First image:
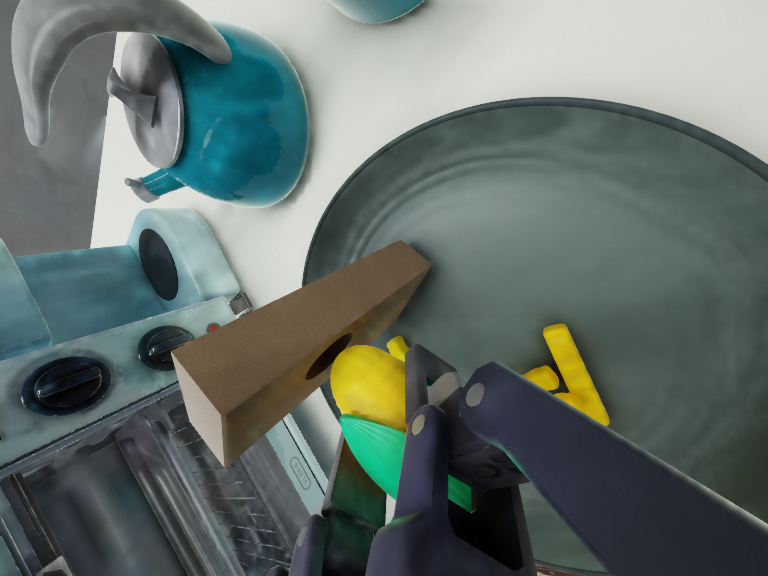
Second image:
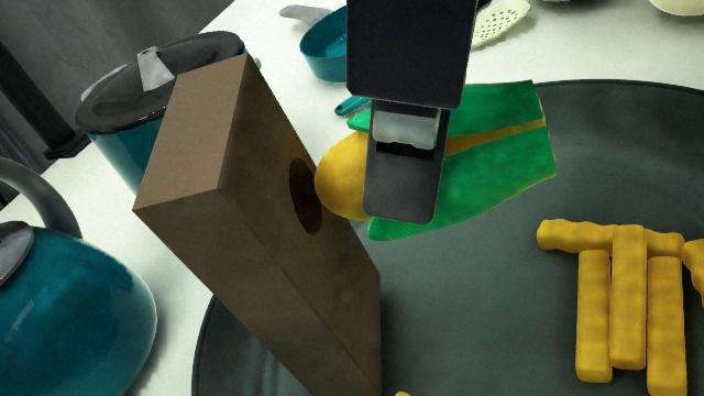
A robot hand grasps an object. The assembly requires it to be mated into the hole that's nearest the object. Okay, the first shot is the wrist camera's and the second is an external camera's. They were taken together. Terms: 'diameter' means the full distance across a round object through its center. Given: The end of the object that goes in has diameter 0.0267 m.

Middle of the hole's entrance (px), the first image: [330, 356]
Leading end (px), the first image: [339, 354]
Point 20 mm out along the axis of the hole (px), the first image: [362, 388]
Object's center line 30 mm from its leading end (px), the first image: [390, 405]
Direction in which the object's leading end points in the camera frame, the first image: [-0.73, -0.61, 0.31]
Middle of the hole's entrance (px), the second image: [306, 196]
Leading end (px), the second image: [317, 191]
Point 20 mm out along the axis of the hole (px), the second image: [361, 183]
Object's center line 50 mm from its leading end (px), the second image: [457, 147]
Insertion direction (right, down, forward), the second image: [-0.94, 0.22, 0.28]
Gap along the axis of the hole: 3 mm
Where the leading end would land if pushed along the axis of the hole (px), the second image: [309, 193]
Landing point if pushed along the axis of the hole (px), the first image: [335, 349]
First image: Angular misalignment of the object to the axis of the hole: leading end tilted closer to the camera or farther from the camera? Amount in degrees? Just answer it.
Farther, 3 deg
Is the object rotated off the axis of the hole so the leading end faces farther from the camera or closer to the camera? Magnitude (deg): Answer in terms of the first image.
Farther, 3 deg
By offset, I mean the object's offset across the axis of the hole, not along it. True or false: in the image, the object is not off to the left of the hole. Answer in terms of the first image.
True
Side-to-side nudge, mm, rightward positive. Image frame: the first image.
-3 mm
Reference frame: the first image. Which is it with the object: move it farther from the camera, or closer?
Move it farther from the camera, 2 mm.
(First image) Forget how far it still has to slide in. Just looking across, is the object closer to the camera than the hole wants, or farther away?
closer
